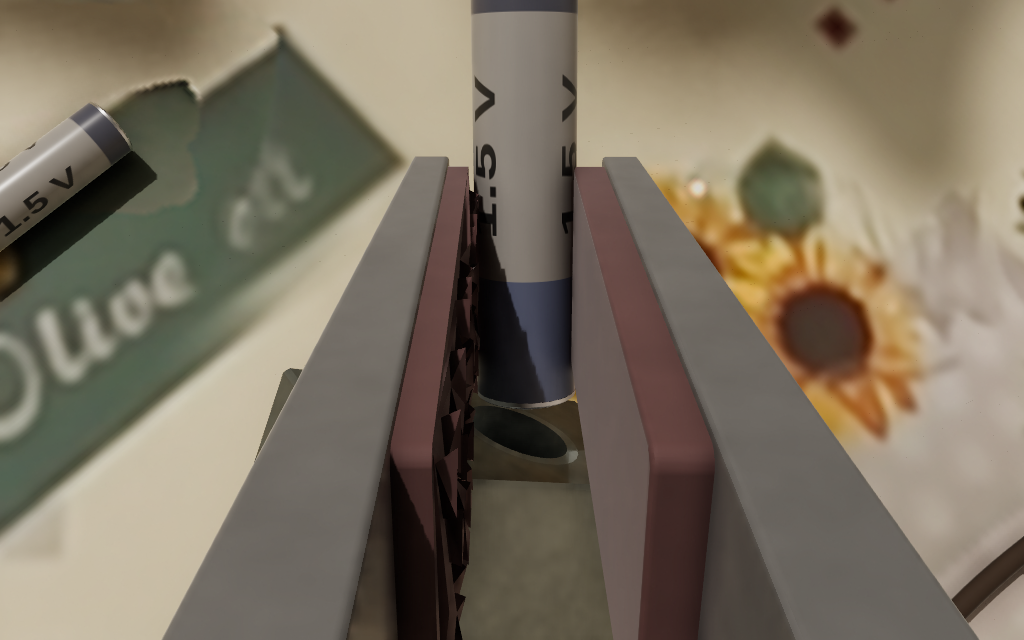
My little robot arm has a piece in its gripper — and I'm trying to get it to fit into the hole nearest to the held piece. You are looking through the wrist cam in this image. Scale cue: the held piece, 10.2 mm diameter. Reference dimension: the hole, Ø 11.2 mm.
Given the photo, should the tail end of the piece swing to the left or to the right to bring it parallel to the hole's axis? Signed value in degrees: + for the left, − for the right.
-21

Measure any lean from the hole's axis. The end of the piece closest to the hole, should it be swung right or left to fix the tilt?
It should be swung left.

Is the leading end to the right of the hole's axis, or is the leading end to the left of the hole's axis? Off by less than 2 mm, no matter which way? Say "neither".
neither

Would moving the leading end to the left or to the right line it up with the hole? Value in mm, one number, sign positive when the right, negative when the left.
0.2
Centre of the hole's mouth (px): (517, 430)
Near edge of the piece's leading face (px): (520, 421)
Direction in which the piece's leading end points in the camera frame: [0.01, 0.97, 0.24]
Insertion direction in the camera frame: [-0.35, 0.90, 0.25]
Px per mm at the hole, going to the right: 9.4
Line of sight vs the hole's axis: 70°
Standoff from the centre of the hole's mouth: 3.2 mm
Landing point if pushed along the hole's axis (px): (515, 431)
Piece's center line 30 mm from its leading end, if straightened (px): (634, 132)
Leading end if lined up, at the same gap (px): (528, 404)
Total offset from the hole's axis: 0.4 mm
